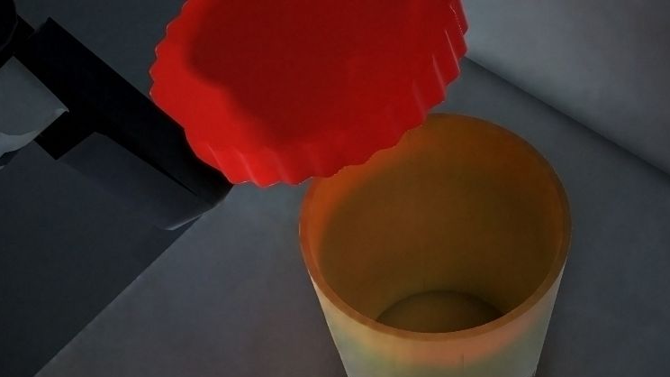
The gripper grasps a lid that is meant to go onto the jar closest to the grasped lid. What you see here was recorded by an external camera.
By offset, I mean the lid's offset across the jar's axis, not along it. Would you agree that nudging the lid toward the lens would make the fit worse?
No

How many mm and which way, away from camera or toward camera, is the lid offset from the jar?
16 mm away from the camera.

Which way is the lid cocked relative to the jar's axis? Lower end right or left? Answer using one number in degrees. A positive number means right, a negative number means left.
12.6

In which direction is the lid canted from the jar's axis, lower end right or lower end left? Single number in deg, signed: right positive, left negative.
12.6

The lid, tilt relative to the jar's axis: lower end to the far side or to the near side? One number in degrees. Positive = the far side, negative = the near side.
-8.7

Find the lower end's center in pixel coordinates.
[314, 66]

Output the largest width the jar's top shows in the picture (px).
272 px

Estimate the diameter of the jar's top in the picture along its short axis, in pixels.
227 px

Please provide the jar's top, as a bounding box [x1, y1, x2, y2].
[299, 112, 571, 340]

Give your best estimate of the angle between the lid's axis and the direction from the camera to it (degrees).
50.8 deg

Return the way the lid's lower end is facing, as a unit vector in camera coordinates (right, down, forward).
[0.31, 0.64, 0.70]

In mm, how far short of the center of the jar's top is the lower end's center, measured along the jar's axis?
24 mm

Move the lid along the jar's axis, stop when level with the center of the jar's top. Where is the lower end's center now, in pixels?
[328, 155]
